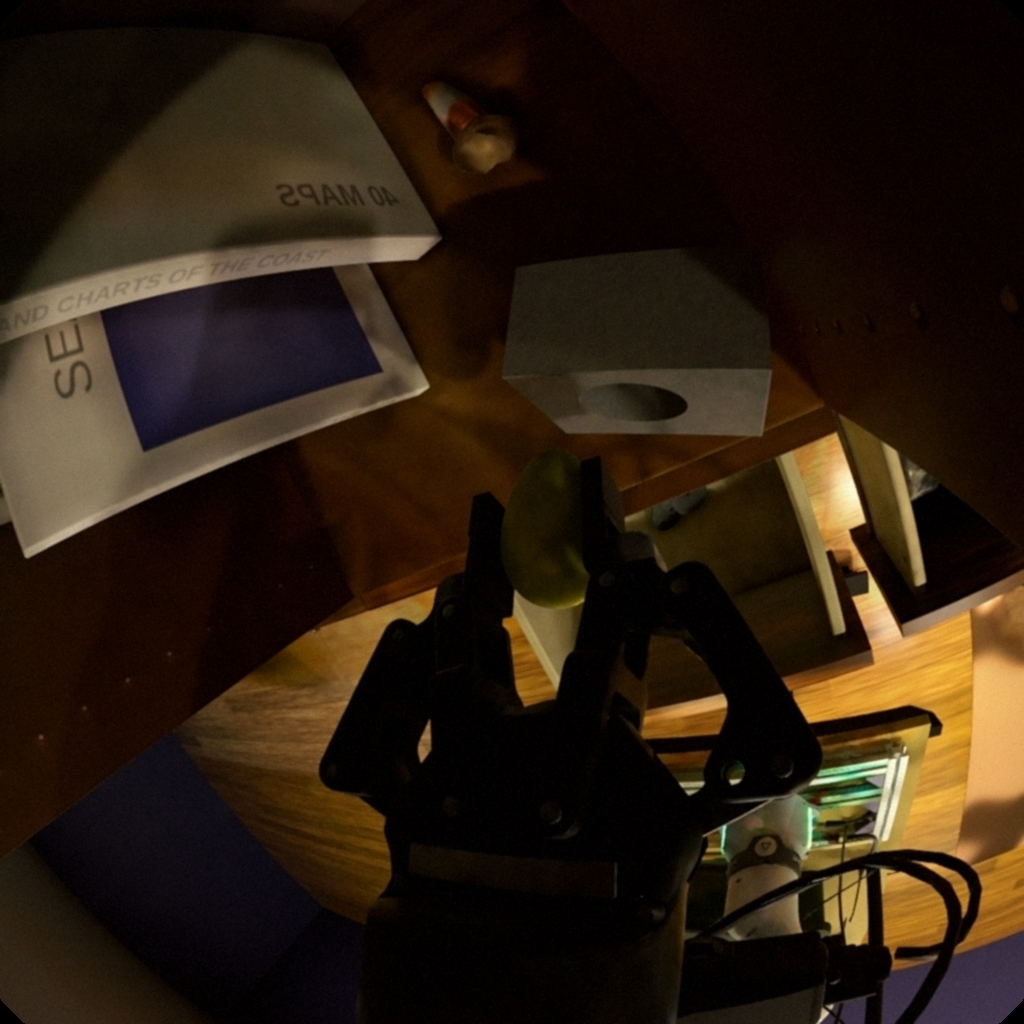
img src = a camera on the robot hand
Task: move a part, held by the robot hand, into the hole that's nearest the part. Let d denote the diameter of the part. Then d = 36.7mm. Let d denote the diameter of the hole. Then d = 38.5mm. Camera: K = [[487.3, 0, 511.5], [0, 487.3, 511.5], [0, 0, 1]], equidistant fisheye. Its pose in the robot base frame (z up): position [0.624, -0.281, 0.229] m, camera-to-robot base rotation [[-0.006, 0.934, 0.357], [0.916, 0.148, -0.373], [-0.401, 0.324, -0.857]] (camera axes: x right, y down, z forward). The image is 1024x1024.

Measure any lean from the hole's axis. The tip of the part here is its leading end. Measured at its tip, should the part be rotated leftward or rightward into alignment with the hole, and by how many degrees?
Rightward, 7°
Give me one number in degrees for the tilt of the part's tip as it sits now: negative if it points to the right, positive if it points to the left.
+7°
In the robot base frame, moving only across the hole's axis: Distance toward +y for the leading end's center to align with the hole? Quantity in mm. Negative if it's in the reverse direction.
+25
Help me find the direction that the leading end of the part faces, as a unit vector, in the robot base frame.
[-0.86, -0.21, -0.45]
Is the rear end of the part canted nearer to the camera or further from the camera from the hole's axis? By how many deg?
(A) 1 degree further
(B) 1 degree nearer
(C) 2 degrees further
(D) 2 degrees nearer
D
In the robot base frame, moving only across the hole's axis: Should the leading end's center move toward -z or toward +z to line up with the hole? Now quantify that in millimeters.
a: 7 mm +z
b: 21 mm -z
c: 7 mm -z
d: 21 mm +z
c
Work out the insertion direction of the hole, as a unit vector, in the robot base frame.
[-0.89, -0.08, -0.46]
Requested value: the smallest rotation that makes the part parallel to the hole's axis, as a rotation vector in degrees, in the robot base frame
[3, 0, -7]
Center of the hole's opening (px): (633, 404)
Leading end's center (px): (554, 449)
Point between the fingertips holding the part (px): (548, 495)
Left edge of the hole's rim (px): (579, 399)
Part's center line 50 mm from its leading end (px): (557, 596)
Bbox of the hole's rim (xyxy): [579, 383, 687, 421]
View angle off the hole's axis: 70 degrees
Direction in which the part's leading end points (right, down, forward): [-0.01, -0.99, 0.16]
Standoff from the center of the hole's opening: 19 mm
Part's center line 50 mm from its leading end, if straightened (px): (538, 595)
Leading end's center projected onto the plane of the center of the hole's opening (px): (559, 397)
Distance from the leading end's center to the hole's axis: 26 mm
